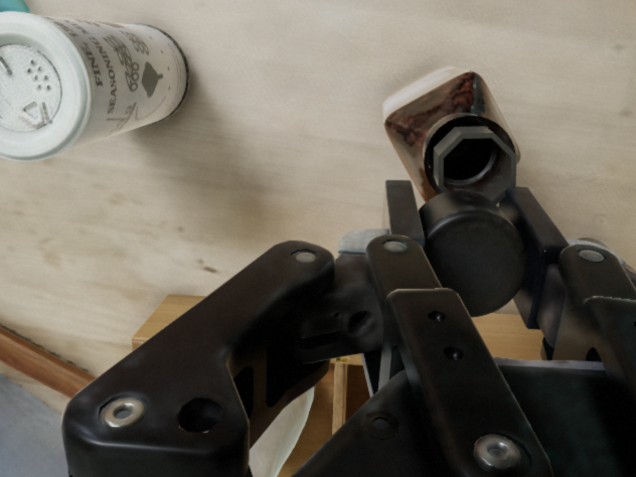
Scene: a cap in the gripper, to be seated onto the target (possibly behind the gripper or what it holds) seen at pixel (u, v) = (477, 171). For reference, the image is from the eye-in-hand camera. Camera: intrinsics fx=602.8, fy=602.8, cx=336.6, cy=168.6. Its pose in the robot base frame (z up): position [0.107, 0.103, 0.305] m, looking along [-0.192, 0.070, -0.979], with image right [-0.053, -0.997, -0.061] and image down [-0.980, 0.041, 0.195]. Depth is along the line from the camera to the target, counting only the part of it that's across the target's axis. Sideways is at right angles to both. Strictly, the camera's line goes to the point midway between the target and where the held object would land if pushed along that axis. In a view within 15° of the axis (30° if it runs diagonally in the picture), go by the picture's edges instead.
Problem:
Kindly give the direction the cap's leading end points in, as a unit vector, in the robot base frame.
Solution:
[0.06, 0.05, -1.00]
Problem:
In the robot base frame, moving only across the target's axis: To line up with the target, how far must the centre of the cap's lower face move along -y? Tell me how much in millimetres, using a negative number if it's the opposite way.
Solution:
6.2
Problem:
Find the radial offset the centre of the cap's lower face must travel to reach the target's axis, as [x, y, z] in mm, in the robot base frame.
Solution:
[16.7, -6.2, 0.0]
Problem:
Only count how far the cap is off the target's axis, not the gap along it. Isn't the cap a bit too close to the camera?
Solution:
No
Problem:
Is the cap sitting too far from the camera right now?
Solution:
Yes
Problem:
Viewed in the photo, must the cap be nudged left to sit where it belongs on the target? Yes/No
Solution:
No
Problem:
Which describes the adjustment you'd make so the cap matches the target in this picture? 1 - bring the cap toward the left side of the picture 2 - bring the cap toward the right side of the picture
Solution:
2
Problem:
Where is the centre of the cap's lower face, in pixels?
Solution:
x=457, y=238
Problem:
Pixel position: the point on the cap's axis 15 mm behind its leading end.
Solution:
x=469, y=261
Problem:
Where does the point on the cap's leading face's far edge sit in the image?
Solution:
x=482, y=278
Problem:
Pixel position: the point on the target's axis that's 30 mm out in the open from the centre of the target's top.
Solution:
x=500, y=198
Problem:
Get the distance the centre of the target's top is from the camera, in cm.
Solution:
16.6 cm
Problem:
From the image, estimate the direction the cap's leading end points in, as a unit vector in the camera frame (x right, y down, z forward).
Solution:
[0.01, -0.25, 0.97]
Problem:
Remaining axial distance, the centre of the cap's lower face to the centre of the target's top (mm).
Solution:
Hard to tell from nearly end-on: probably 0 to 18 mm. A side view would settle it.
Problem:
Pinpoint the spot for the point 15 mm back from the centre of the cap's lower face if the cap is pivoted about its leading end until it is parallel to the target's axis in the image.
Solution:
x=466, y=257
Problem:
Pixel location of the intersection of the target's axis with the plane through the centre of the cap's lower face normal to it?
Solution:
x=481, y=175
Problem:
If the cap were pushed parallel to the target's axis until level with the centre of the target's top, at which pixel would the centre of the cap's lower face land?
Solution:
x=454, y=232
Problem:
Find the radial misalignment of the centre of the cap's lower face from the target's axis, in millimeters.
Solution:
17.9 mm
